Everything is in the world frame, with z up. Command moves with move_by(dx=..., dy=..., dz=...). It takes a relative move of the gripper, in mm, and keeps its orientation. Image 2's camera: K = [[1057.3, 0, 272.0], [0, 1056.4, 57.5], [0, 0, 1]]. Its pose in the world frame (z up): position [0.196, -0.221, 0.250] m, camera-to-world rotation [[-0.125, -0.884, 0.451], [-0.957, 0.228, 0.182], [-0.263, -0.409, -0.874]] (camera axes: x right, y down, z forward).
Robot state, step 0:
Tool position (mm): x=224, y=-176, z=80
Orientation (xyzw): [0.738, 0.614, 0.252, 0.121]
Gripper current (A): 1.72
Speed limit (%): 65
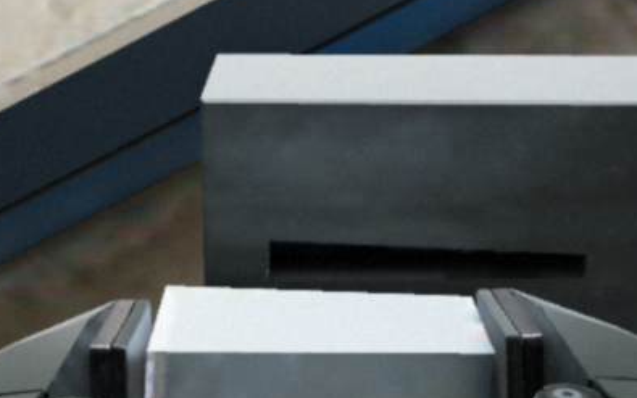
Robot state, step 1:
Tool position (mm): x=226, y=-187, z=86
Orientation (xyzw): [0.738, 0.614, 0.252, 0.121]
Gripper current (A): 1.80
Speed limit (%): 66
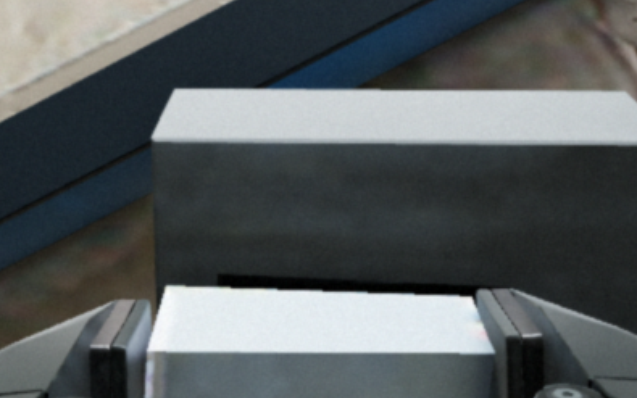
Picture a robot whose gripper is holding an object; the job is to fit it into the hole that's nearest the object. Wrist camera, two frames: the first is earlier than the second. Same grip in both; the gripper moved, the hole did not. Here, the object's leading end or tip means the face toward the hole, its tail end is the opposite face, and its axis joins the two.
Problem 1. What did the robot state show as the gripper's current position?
x=226, y=-187, z=86
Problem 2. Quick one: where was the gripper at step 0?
x=224, y=-176, z=80
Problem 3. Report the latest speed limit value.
66%
